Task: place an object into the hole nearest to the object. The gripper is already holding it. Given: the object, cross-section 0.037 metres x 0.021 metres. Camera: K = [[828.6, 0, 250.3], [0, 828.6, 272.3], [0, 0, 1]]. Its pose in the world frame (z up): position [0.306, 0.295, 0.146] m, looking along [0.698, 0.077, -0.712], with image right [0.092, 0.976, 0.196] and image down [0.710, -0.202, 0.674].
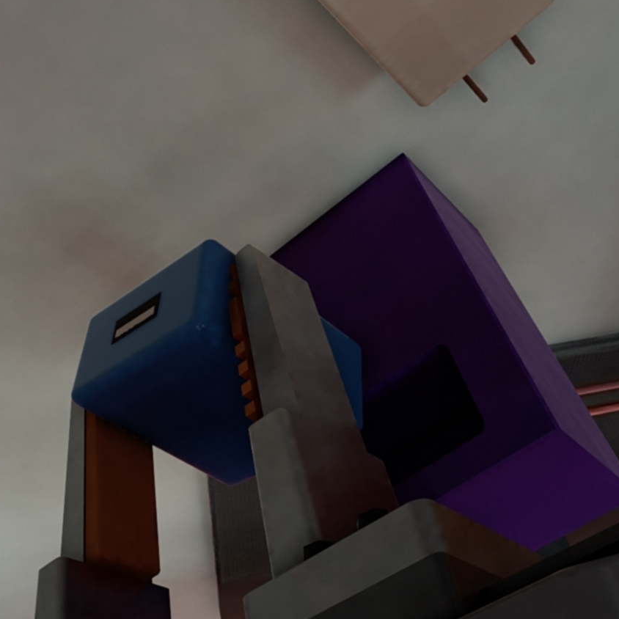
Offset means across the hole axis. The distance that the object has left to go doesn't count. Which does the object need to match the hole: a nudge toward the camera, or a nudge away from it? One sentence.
It needs a nudge toward the camera.
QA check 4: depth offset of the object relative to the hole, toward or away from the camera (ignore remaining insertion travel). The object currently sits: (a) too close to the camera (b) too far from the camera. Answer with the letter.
b
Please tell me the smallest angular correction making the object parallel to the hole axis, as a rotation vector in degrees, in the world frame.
[-4, 6, -3]
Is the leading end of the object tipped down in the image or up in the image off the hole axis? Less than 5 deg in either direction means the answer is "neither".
neither
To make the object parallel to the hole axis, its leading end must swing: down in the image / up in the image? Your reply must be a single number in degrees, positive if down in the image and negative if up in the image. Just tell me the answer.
-1
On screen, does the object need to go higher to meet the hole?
Yes
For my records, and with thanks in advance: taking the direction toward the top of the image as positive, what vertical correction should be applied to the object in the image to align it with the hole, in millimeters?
+7.4 mm
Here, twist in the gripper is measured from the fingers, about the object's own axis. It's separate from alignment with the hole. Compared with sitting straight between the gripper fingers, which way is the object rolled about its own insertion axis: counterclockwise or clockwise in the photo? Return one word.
clockwise
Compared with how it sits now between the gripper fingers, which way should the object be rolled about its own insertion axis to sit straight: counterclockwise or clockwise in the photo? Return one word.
counterclockwise
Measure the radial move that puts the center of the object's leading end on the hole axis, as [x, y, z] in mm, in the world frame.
[-7.1, 10.0, 5.4]
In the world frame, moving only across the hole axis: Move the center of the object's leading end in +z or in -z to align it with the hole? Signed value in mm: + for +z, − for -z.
+5.4
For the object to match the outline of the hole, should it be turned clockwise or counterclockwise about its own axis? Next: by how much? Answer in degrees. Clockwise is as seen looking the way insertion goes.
counterclockwise, 14 deg
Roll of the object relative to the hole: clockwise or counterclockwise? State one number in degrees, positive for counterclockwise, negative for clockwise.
-14
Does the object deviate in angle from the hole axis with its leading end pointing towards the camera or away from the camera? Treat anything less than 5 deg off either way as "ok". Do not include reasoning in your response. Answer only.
towards
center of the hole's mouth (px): [387, 432]
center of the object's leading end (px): [299, 421]
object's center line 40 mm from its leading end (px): [152, 329]
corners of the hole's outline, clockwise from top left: [302, 435], [444, 340], [487, 429], [329, 525]
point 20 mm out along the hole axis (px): [331, 396]
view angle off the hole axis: 39 deg
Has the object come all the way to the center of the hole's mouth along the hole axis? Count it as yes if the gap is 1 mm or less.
no
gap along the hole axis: 12.4 mm
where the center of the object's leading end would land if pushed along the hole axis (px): [334, 441]
